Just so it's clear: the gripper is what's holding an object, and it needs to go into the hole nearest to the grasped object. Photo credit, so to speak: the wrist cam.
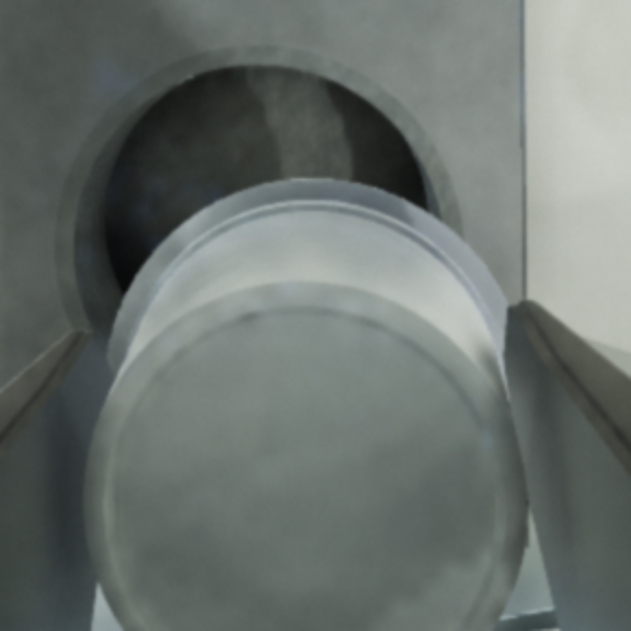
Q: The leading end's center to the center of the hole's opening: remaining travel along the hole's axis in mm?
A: Can't tell exactly when looking along the axis: about 30 to 50 mm. A side view would settle it.
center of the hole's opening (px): [257, 250]
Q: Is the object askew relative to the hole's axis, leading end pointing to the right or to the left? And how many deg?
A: right, 1.2 degrees
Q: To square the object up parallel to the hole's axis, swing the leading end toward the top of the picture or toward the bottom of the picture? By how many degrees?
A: up, 4.5 degrees
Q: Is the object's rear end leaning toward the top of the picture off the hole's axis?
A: yes
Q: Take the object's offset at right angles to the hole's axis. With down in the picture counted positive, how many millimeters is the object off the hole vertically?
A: 10.3 mm
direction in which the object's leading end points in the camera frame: [0.09, 0.03, 1.00]
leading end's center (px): [313, 390]
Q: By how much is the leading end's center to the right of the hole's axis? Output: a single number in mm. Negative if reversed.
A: +8.8
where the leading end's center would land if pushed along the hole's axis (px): [314, 318]
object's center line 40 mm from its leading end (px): [302, 485]
